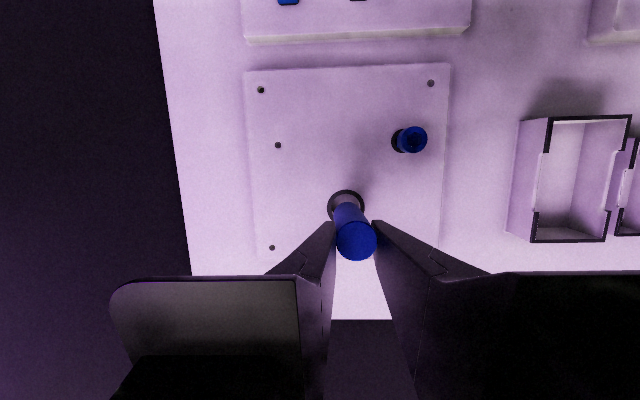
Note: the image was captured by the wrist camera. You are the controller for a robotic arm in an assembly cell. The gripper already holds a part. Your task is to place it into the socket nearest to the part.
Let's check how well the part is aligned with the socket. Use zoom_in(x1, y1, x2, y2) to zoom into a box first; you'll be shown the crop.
zoom_in(300, 170, 410, 280)
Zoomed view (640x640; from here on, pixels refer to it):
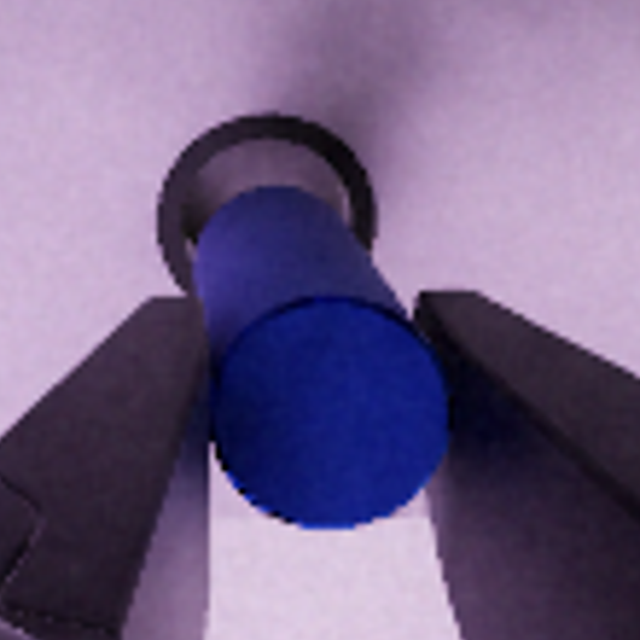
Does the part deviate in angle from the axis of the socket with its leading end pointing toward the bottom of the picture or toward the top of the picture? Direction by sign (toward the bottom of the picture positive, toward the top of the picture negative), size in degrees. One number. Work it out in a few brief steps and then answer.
Leading end at x=275, y=264
30 mm back along its center line: x=303, y=341
If it were straight, that would be at x=304, y=364
The difference has a component of 22.6 px toward the top of the picture
At about 12.11 px/mm, that's 22.6 / 12.11 = 1.9 mm
Its back end leans asin(1.9 / 30) = 4° that way, so its leading end points toward the bottom of the picture
Answer: 4
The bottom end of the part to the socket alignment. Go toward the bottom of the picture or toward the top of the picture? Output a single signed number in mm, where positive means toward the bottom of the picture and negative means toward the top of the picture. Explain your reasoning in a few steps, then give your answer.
Leading end at x=275, y=264, socket at x=266, y=222
Gap along the axis ≈ 2.8 mm
Pushed straight in, it lands at x=273, y=257
Its miss has a component of 34.7 px toward the bottom of the picture
Scale that way ≈ 9.6 px/mm
Offset = 34.7 / 9.6 = 3.6 mm
Answer: -3.6
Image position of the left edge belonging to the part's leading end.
x=194, y=263
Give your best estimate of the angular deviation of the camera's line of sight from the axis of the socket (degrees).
14
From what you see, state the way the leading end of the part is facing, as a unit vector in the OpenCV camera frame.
[0.04, -0.14, 0.99]
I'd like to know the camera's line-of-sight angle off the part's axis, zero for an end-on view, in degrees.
12
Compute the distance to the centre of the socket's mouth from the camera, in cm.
14.6 cm
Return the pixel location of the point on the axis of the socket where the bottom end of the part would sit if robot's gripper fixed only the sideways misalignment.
x=268, y=228
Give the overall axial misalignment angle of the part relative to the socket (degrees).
4
